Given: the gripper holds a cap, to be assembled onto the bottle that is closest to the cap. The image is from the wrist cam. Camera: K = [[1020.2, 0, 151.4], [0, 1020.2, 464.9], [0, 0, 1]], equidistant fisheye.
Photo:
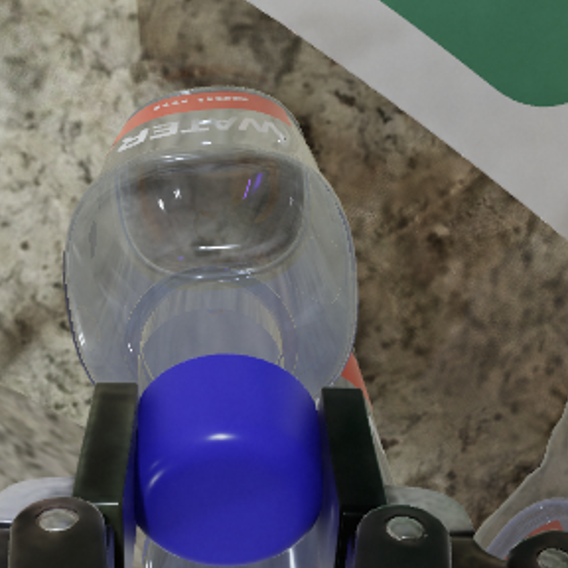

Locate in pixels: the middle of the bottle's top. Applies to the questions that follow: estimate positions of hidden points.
(210, 379)
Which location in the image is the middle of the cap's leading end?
(225, 426)
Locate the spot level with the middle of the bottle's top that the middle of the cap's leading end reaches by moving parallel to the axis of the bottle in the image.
(225, 410)
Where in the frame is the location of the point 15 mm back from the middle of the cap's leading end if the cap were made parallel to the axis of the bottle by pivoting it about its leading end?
(226, 469)
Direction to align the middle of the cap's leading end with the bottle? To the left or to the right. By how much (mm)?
2.6 mm left
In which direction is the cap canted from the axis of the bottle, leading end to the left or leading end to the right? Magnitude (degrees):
0°
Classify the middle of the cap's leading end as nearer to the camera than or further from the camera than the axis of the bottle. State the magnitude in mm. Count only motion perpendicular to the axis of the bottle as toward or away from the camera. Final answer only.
5.9 mm further
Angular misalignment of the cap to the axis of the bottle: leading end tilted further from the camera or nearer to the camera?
Nearer
